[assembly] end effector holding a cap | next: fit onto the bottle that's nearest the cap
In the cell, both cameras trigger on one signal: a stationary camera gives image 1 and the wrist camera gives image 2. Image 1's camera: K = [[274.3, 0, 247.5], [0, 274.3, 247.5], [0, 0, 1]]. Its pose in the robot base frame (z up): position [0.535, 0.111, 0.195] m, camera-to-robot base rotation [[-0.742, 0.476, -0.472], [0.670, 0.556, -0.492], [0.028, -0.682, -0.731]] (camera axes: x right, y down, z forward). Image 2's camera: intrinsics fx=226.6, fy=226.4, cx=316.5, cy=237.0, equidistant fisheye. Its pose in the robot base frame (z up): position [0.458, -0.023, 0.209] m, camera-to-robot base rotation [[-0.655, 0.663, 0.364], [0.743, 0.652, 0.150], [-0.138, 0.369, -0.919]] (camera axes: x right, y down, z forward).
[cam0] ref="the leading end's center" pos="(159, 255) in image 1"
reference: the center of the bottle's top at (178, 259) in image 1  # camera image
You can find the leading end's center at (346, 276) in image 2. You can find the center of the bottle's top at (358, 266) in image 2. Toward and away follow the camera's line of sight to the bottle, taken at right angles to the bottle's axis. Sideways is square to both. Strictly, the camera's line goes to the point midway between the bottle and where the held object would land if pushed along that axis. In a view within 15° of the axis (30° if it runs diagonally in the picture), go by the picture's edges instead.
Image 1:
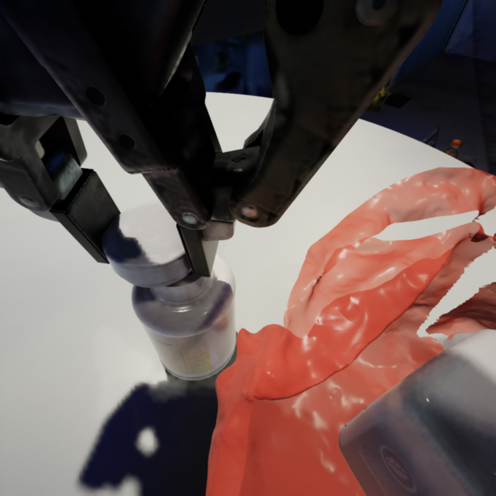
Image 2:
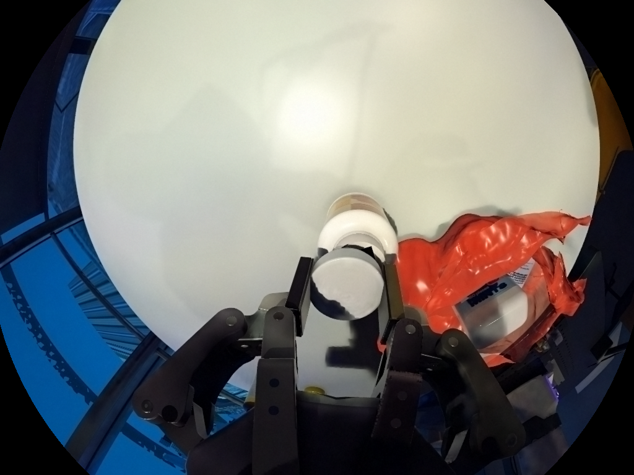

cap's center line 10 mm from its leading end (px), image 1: (154, 240)
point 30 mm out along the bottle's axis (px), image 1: (166, 211)
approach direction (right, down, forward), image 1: [-0.03, 0.68, 0.73]
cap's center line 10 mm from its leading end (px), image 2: (346, 286)
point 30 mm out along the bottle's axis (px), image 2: (360, 297)
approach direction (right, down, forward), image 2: [0.14, -0.37, 0.92]
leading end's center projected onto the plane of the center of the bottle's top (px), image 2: (346, 271)
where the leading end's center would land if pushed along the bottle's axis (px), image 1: (161, 263)
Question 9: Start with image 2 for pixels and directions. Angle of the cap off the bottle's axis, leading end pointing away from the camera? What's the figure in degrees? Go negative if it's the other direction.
1
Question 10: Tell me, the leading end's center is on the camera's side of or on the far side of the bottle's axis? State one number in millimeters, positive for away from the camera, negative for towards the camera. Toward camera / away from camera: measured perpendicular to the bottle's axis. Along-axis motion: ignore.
3.0
